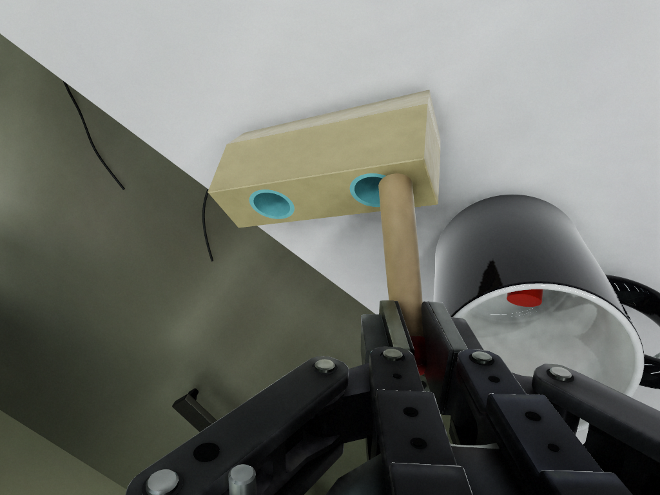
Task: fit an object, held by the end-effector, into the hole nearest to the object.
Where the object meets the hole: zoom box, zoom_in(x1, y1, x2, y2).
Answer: zoom_in(320, 150, 510, 340)
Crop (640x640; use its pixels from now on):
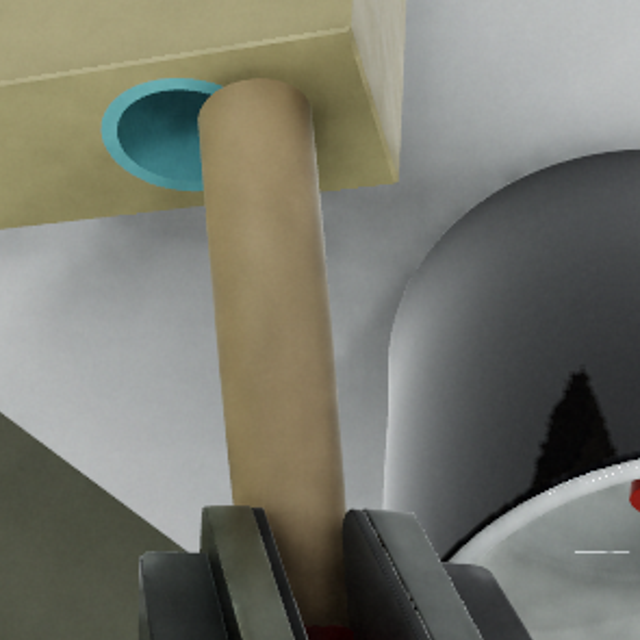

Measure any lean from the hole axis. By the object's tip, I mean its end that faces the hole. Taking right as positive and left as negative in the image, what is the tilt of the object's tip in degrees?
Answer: -8°

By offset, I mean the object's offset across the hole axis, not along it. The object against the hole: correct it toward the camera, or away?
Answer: away

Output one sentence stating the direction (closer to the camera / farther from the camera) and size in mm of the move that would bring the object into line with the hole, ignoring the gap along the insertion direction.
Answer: Move it 7.5 mm farther from the camera.
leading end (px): (254, 118)
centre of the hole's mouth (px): (185, 137)
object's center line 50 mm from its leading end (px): (284, 450)
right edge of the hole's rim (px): (254, 144)
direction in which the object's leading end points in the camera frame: [0.01, -0.82, 0.57]
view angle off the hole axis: 49°
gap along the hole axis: 1.9 mm
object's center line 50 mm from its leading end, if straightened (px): (218, 449)
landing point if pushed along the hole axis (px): (255, 107)
